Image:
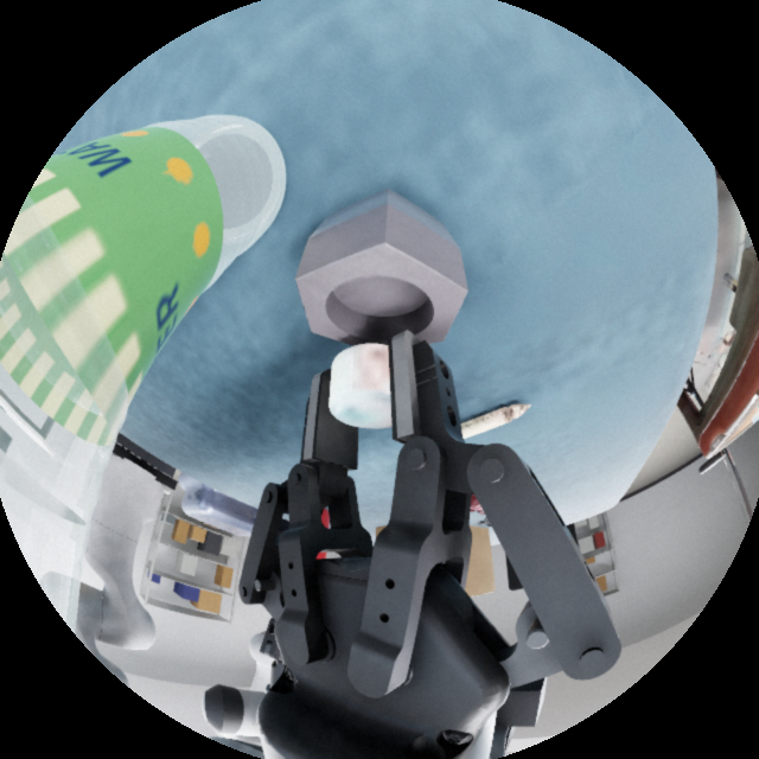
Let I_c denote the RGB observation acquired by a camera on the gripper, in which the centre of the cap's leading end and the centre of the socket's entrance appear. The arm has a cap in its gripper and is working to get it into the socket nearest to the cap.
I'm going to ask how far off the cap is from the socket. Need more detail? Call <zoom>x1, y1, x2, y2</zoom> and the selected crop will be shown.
<zoom>290, 280, 490, 480</zoom>
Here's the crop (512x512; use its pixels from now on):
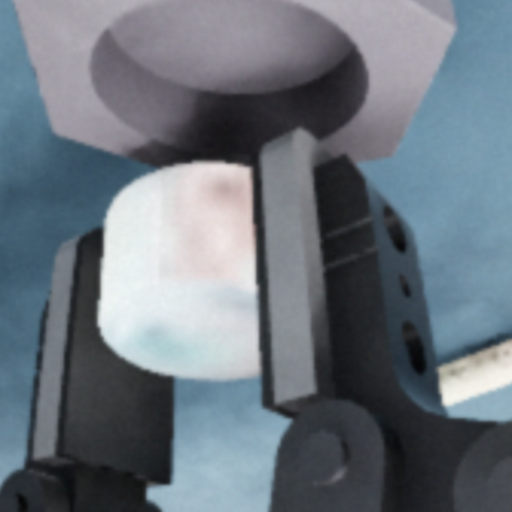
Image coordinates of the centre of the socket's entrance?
(228, 85)
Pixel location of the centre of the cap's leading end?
(211, 224)
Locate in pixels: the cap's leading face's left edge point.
(107, 221)
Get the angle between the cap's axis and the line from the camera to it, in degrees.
55°
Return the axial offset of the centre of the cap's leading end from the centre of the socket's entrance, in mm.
8.9 mm
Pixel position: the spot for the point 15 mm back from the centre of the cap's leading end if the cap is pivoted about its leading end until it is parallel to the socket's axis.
(205, 318)
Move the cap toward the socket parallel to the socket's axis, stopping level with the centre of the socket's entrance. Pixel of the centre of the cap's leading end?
(215, 173)
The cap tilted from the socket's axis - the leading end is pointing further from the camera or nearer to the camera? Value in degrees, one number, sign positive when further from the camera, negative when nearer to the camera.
10
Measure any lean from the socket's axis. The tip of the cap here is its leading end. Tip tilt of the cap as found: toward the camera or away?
As found, the tip is tilted 10° away from the camera.
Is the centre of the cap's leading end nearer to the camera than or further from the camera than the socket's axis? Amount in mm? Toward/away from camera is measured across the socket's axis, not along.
further, 23.9 mm
